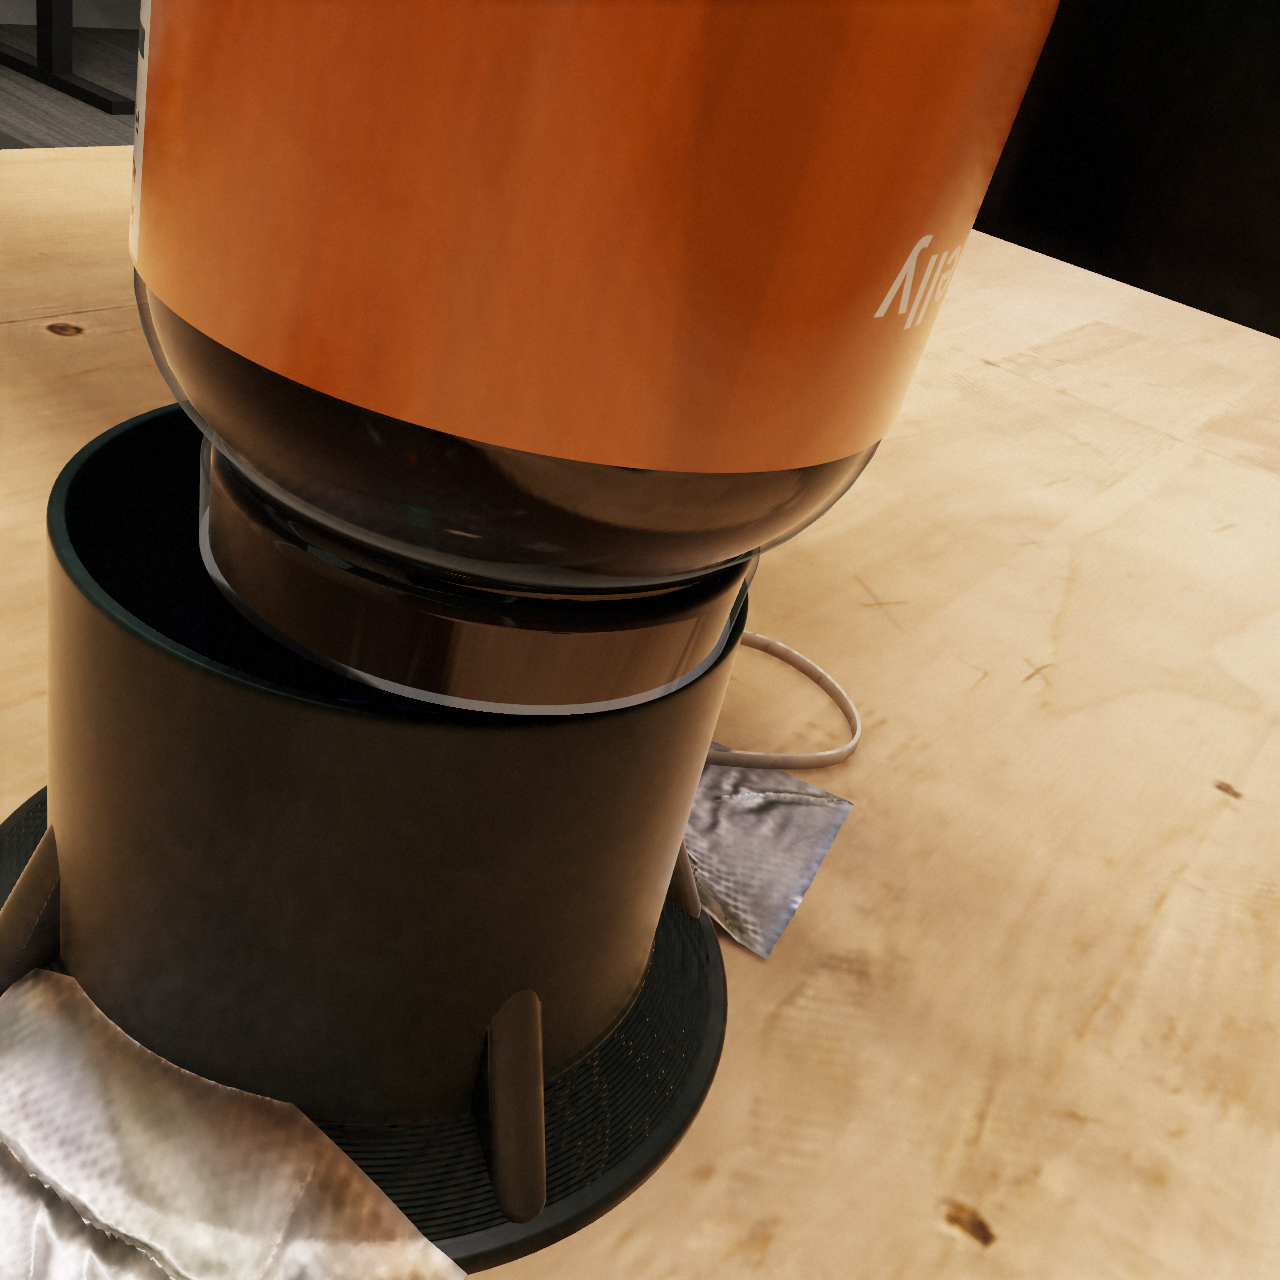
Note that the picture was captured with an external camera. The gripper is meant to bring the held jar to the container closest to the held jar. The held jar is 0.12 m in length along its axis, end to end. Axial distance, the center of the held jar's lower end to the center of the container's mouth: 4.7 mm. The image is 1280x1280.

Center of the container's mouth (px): (419, 523)
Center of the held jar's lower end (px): (476, 559)
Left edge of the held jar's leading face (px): (205, 509)
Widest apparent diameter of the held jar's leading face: 539 px
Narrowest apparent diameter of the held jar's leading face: 257 px
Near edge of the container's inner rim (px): (381, 706)
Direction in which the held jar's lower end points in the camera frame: [-0.23, 0.84, 0.50]
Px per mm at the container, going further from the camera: 3.9
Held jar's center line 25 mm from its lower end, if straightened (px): (515, 334)
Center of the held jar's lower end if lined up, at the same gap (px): (424, 487)
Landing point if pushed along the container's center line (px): (469, 597)
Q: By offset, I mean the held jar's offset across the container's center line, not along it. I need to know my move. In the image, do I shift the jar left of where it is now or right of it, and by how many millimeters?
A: Left of it, 6.8 mm
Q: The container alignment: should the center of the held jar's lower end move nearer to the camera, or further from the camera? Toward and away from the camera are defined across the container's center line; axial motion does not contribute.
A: Further
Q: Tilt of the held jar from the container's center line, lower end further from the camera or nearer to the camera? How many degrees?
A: 0°
